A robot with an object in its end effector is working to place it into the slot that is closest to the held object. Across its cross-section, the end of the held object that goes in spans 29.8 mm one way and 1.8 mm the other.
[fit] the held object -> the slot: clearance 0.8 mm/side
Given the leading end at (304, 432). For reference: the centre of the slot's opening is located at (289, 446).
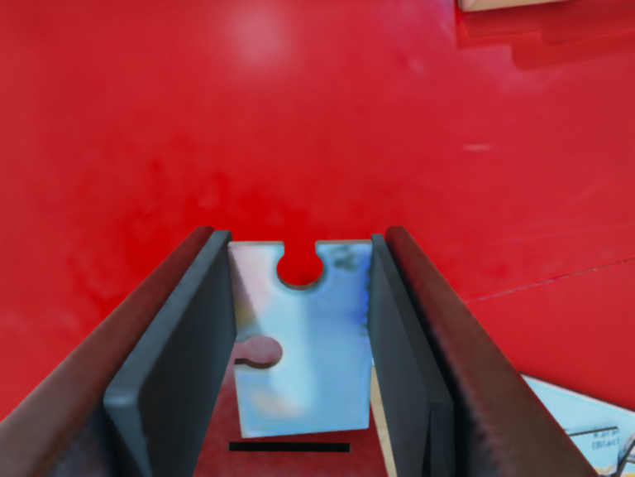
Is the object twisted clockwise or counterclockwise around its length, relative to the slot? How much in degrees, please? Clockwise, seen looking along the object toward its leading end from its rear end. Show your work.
Across its leading end, its midline runs from (242, 434) to (365, 429)
Matched to the slot, that would run from (242, 431) to (365, 432)
So it's rolled about 3° counterclockwise
=> Counterclockwise, 3°
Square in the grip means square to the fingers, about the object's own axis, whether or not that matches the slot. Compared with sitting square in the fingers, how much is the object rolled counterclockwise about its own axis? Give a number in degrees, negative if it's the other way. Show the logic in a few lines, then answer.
Across its leading end, its midline runs from (242, 434) to (365, 429)
Square in the fingers, that would run from (242, 431) to (365, 432)
So it's rolled about 3° counterclockwise
=> 3
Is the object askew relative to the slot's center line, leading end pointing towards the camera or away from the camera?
Away
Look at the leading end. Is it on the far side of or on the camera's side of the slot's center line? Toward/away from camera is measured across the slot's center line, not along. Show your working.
Leading end at (304, 432), slot at (289, 446)
Gap along the axis ≈ 8.6 mm
Pushed straight in, it lands at (303, 464)
Its miss has a component of 17.8 px towards the camera
Scale that way ≈ 2.87 px/mm
Offset = 17.8 / 2.87 = 6.2 mm
=> Camera's side
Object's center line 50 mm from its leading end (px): (304, 243)
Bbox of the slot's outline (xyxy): [226, 441, 351, 452]
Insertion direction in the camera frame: [-0.02, 0.98, 0.18]
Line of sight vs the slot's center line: 52°
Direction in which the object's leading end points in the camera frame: [-0.01, 0.90, 0.43]
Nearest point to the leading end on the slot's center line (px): (289, 416)
